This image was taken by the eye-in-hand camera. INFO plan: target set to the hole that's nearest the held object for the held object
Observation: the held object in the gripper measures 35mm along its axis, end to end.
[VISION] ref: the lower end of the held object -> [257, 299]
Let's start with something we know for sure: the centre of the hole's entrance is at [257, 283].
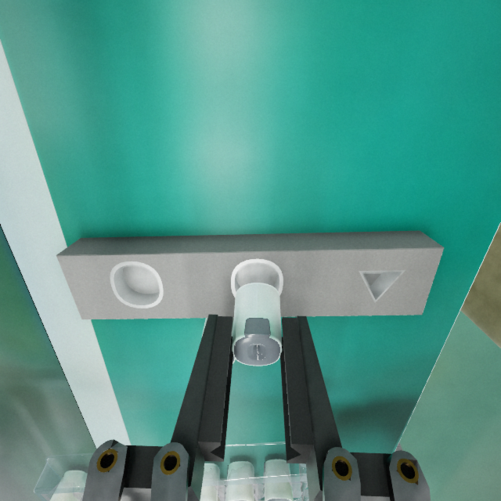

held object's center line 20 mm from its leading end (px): [257, 327]
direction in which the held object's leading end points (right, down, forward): [0.03, -0.61, 0.79]
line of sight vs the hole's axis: 34 degrees
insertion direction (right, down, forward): [0.01, -0.45, 0.89]
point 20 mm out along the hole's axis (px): [257, 303]
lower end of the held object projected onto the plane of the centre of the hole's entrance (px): [257, 290]
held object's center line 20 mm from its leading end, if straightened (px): [257, 322]

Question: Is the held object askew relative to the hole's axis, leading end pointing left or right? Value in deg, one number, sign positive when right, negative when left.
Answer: 1

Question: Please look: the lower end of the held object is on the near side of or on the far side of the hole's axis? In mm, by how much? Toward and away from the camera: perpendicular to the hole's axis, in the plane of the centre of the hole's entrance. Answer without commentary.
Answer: 4.9 mm to the far side

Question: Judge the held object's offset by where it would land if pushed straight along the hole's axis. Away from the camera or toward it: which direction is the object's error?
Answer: Away from the camera.

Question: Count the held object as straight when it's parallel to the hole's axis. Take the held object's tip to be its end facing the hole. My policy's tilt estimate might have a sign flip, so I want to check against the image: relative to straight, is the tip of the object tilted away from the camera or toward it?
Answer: The tip is tilted toward the camera.

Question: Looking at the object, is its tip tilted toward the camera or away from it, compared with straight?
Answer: toward
